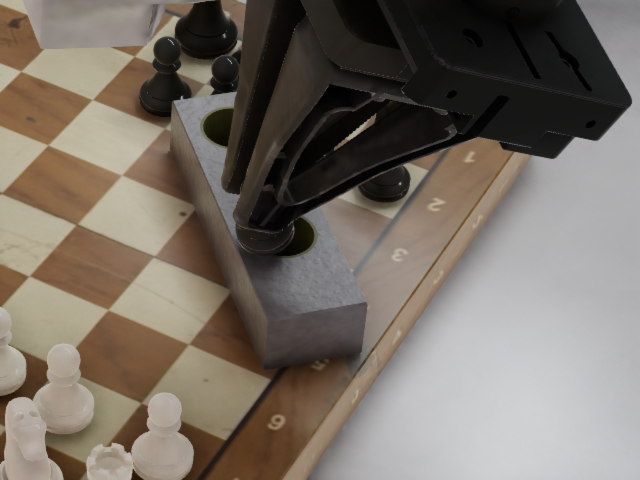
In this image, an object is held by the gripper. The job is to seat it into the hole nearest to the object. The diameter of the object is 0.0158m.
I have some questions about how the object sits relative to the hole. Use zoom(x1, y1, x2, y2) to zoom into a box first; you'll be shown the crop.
zoom(170, 190, 340, 360)
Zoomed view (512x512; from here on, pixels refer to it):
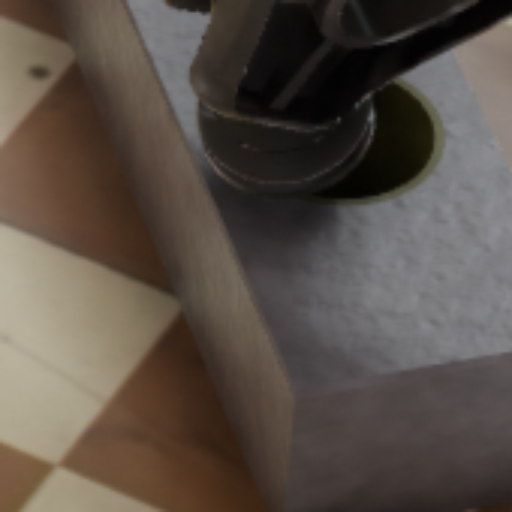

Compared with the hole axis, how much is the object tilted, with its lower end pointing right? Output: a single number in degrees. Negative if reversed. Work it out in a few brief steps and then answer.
Lower end at (288, 127)
10 mm back along its center line: (273, 65)
If it were straight, that would be at (295, 44)
The difference has a component of 20.0 px left
At about 11.26 px/mm, that's 20.0 / 11.26 = 1.8 mm
Its rear end leans asin(1.8 / 10) = 10° that way, so its lower end points right
Answer: 10

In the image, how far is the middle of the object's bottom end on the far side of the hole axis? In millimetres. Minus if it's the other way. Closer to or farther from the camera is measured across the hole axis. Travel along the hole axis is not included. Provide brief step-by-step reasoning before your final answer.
Lower end at (288, 127), hole at (338, 132)
Gap along the axis ≈ 4.9 mm
Pushed straight in, it lands at (285, 166)
Its miss has a component of 38.7 px to the near side
Scale that way ≈ 7.46 px/mm
Offset = 38.7 / 7.46 = 5.2 mm
Answer: -5.2

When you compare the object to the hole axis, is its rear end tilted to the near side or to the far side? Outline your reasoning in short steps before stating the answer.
If it were straight, the object would be seen about 48° from end-on
It's seen about 34° from end-on
Its rear end leans 48 - 34 = 14° to the near side, so its lower end points to the far side
Answer: Near side

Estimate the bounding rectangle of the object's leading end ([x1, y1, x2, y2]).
[202, 54, 375, 201]

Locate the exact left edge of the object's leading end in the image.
(202, 127)

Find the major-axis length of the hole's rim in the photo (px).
194 px

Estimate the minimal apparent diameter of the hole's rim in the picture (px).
130 px

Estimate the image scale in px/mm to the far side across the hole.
7.4
